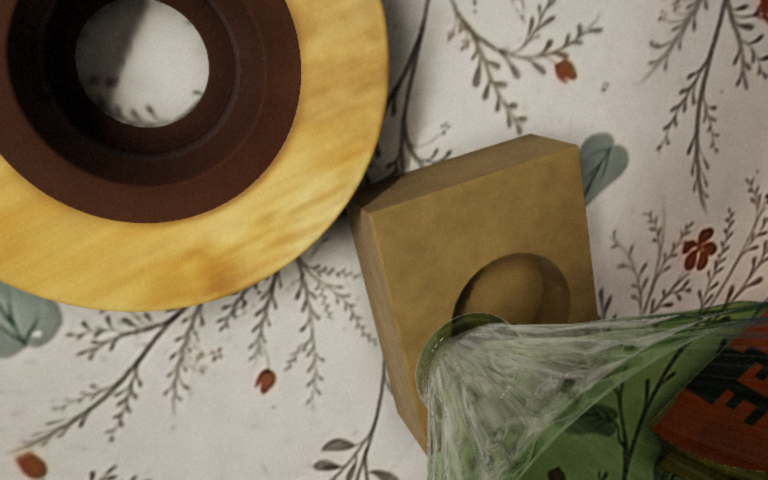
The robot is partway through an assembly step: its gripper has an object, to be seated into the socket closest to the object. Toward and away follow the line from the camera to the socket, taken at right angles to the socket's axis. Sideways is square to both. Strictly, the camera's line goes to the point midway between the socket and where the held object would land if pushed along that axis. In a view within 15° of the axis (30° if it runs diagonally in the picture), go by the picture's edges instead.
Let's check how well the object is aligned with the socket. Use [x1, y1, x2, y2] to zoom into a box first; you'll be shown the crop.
[270, 120, 630, 480]
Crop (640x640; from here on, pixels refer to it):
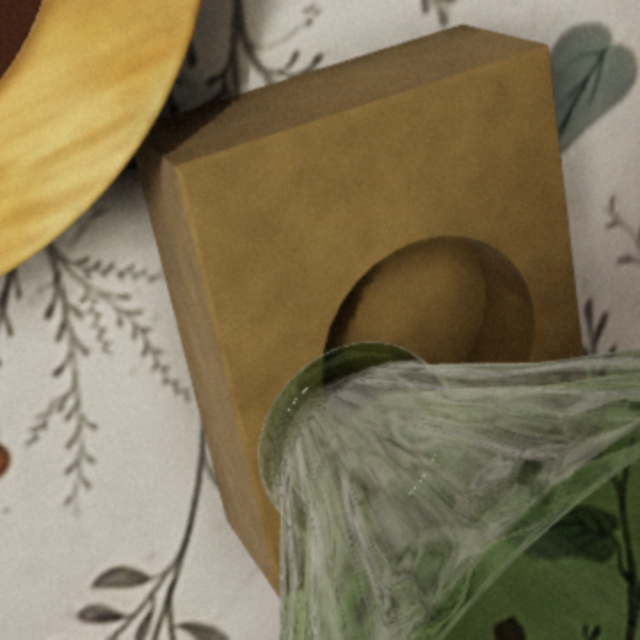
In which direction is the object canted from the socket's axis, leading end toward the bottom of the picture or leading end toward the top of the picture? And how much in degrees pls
down, 0.1°
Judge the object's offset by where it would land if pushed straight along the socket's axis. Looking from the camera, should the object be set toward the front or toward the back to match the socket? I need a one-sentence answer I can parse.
It should be set toward the back.
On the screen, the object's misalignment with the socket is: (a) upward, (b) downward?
(b) downward
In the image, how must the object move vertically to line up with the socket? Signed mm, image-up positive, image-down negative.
+17.2 mm
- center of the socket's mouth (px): [431, 350]
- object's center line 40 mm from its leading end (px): [509, 594]
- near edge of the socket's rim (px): [356, 281]
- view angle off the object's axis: 37.6°
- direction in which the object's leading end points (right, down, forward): [-0.33, -0.27, 0.91]
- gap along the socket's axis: 5.3 mm
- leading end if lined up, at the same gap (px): [450, 364]
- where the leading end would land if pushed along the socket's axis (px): [336, 420]
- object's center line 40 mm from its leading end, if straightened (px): [510, 595]
